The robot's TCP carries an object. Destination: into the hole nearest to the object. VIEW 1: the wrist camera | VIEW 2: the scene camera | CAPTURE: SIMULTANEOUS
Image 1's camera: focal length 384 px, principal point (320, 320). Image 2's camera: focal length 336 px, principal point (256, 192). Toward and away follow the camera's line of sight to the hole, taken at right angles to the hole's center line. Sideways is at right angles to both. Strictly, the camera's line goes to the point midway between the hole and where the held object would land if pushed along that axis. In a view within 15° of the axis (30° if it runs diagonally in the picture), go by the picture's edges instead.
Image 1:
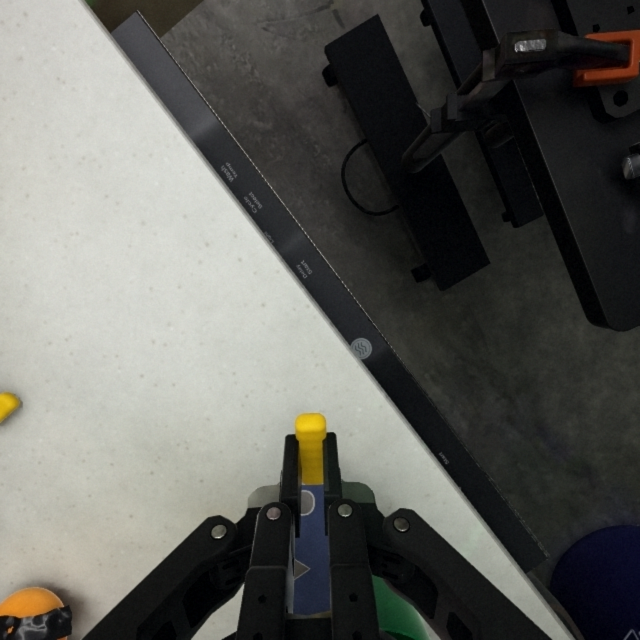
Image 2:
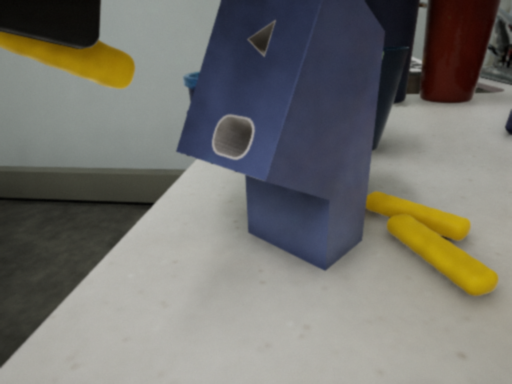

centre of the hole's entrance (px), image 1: (297, 502)
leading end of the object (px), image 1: (313, 478)
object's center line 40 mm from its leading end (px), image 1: (310, 426)
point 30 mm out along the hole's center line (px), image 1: (295, 473)
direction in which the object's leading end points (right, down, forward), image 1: [0.02, 0.81, 0.58]
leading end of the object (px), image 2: (127, 75)
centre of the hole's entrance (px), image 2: (232, 136)
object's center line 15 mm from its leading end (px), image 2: (69, 51)
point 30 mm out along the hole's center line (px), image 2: (155, 105)
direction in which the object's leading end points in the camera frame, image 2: [0.64, 0.12, 0.76]
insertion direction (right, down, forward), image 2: [0.63, 0.15, 0.76]
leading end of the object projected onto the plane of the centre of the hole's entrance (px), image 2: (218, 116)
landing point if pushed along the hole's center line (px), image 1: (315, 512)

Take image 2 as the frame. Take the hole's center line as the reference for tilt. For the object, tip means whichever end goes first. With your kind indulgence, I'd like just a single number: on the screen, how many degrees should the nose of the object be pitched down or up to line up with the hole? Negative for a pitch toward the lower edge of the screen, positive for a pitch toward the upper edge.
-2°

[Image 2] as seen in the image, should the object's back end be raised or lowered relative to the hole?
it should be raised.

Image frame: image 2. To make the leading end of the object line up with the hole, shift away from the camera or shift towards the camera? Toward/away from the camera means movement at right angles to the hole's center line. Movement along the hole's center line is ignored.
towards

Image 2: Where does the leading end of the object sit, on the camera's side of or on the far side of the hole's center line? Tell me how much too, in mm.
far side, 10.3 mm
